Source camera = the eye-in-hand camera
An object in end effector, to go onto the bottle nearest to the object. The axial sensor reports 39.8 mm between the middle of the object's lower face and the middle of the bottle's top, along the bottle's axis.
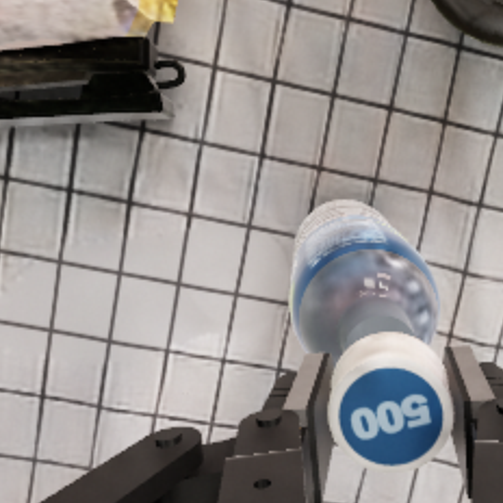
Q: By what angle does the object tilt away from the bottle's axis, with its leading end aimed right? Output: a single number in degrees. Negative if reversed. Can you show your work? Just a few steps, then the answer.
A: Leading end at (389, 388)
10 mm back along its center line: (390, 404)
If it were straight, that would be at (395, 405)
The difference has a component of 4.5 px left
At about 4.0 px/mm, that's 4.5 / 4.0 = 1.1 mm
Its back end leans asin(1.1 / 10) = 6° that way, so its leading end points right
Answer: 6

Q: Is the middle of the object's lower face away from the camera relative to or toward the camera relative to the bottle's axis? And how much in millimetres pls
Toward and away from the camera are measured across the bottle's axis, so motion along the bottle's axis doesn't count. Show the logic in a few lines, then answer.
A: Leading end at (389, 388), bottle at (381, 351)
Gap along the axis ≈ 39.8 mm
Pushed straight on, it lands at (372, 337)
Its miss has a component of 15.6 px toward the camera
Scale that way ≈ 2.82 px/mm
Offset = 15.6 / 2.82 = 5.5 mm
Answer: toward, 5.5 mm

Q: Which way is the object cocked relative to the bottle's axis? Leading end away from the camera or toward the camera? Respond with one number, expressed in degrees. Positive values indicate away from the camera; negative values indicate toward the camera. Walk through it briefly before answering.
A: If it were straight, the object would be seen about 26° from end-on
It's seen about 23° from end-on
Its back end leans 26 - 23 = 3° toward the camera, so its leading end points away from the camera
Answer: 3

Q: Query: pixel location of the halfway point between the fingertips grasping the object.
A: (389, 393)

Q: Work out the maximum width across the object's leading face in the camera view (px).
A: 117 px

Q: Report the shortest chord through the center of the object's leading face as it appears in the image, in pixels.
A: 110 px

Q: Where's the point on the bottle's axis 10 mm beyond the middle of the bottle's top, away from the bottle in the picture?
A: (385, 362)

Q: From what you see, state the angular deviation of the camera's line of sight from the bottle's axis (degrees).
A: 22°

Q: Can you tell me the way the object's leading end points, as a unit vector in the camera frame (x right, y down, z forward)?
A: [0.05, -0.16, 0.99]

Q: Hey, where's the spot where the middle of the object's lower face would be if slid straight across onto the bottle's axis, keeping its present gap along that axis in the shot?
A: (400, 404)
